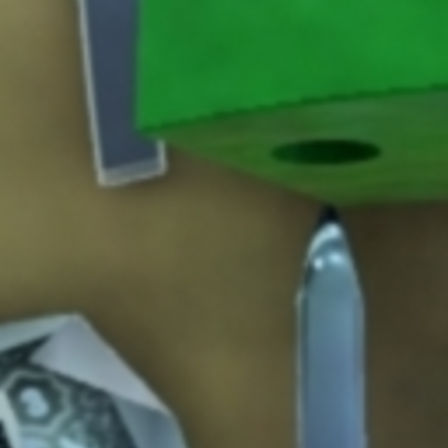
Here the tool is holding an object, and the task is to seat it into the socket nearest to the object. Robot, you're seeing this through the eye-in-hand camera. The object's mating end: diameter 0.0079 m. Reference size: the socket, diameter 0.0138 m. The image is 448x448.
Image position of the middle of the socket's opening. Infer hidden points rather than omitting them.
[326, 152]

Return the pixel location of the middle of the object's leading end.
[328, 206]

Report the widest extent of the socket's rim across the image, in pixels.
112 px

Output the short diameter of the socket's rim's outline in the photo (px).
25 px

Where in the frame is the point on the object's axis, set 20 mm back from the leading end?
[331, 366]

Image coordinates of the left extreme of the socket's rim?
[269, 154]

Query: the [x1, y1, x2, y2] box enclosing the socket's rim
[269, 139, 382, 164]

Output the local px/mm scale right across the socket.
8.1

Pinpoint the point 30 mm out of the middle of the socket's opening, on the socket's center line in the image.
[328, 388]

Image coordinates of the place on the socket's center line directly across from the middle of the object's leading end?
[326, 209]

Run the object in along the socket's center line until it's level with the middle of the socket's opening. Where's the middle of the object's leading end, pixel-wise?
[328, 149]

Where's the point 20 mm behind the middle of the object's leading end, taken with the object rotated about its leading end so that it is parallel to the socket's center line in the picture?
[330, 367]

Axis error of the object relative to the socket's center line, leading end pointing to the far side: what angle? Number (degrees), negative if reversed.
6
